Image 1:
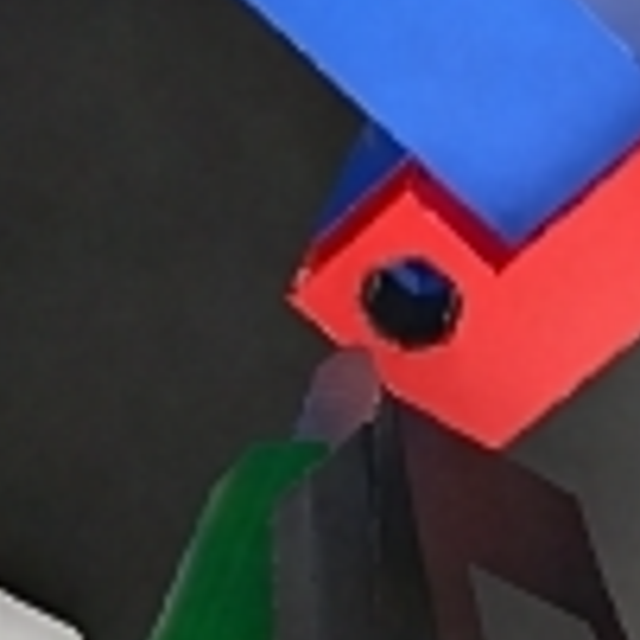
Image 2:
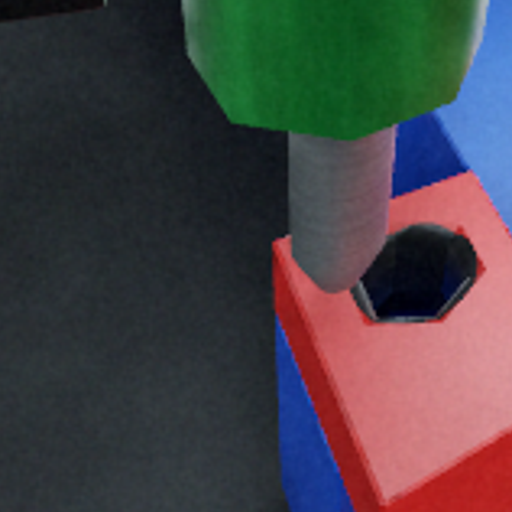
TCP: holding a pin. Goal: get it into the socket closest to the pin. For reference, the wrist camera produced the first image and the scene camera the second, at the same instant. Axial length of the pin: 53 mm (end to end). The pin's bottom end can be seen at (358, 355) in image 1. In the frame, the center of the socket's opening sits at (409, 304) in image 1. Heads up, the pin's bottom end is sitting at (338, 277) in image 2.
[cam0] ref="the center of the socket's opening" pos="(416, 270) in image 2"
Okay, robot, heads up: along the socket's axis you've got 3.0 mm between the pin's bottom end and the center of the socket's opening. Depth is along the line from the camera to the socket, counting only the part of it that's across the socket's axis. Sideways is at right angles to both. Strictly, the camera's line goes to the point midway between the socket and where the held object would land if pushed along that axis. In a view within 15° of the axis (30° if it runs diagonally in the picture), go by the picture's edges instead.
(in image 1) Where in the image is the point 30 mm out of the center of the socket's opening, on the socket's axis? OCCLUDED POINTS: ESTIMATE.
(346, 495)
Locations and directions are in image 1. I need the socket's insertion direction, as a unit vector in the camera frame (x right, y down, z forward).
[0.16, -0.44, 0.88]
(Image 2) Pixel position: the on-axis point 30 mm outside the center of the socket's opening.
(447, 1)
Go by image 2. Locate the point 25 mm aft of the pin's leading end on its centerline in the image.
(348, 44)
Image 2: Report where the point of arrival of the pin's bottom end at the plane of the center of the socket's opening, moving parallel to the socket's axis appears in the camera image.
(337, 300)
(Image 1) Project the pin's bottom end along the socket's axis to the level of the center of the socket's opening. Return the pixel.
(364, 338)
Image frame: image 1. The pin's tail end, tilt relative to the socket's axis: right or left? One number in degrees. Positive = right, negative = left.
+1
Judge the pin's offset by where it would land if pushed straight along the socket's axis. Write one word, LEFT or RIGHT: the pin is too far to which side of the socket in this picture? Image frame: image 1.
LEFT
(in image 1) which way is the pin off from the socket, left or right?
left
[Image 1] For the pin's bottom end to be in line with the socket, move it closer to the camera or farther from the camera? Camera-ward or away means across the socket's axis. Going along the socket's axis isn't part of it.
Closer
